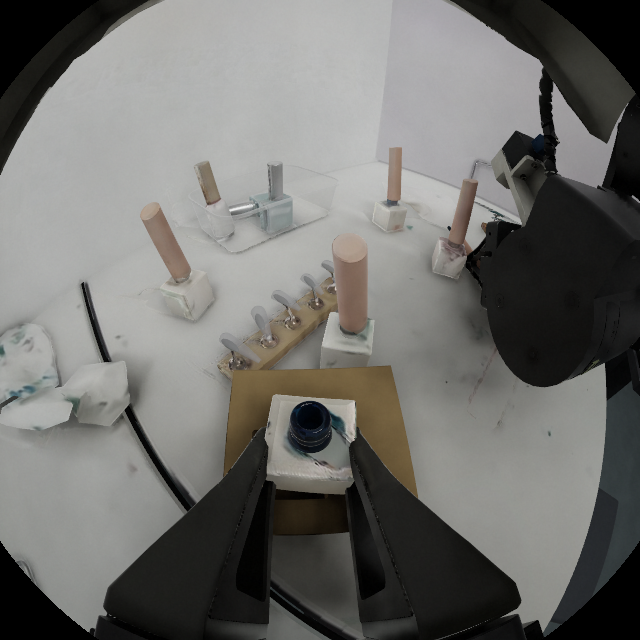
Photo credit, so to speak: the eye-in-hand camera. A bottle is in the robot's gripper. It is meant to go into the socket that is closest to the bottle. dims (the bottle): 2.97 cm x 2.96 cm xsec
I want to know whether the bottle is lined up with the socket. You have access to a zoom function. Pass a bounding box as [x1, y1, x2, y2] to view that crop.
[210, 340, 430, 560]
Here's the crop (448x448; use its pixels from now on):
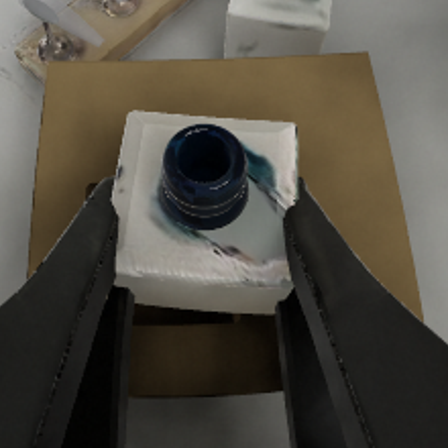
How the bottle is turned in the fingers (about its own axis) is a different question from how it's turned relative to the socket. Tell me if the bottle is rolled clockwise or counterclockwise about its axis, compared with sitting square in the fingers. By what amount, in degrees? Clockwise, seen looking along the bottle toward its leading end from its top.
Clockwise, 6°
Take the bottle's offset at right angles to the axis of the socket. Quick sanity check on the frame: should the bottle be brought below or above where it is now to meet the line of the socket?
Below
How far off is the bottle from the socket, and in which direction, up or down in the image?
2 mm up
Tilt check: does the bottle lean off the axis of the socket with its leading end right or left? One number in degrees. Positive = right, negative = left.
1
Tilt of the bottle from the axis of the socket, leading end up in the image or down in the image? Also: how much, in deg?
Down, 5°
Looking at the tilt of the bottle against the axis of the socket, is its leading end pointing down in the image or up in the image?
Down
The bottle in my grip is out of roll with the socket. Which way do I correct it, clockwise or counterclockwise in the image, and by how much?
Counterclockwise, by 8°.
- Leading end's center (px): [206, 241]
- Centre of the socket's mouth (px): [159, 252]
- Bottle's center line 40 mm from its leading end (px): [204, 159]
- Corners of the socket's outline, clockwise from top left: [86, 182], [230, 180], [241, 322], [82, 323]
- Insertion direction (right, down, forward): [-0.04, 0.67, 0.74]
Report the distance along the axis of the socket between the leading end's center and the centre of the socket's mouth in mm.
Hard to tell from nearly end-on: roughly 0 to 4 mm. A side view would help.
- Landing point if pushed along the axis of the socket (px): [206, 243]
